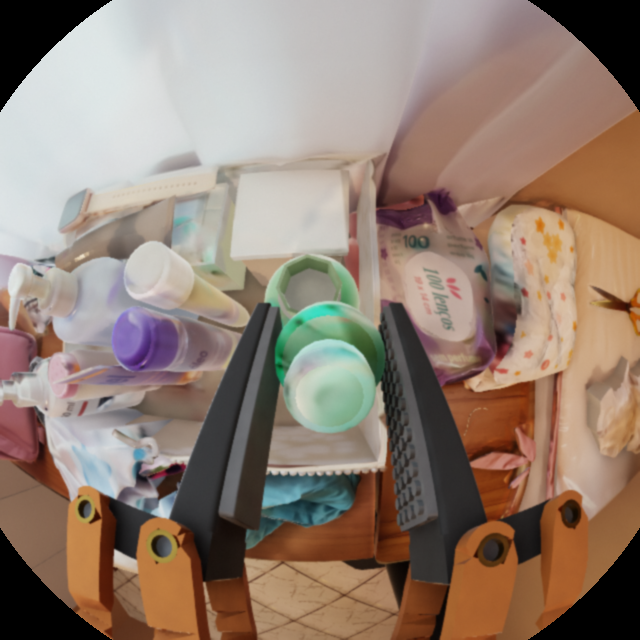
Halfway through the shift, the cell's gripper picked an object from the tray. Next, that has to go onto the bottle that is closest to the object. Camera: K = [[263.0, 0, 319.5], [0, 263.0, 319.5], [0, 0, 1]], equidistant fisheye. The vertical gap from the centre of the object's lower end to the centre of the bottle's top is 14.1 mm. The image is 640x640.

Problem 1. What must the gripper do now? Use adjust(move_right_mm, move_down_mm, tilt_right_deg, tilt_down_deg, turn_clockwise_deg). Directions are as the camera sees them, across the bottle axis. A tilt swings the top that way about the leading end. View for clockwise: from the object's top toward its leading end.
adjust(-8.2, -27.0, 1, -15, 0)
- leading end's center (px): (329, 348)
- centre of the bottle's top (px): (309, 285)
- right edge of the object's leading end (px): (377, 348)
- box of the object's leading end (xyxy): [282, 300, 377, 392]
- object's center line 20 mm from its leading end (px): (329, 365)
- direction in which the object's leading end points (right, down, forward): [0.04, -0.13, 0.99]
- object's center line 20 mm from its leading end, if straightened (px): (331, 346)
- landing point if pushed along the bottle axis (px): (329, 349)
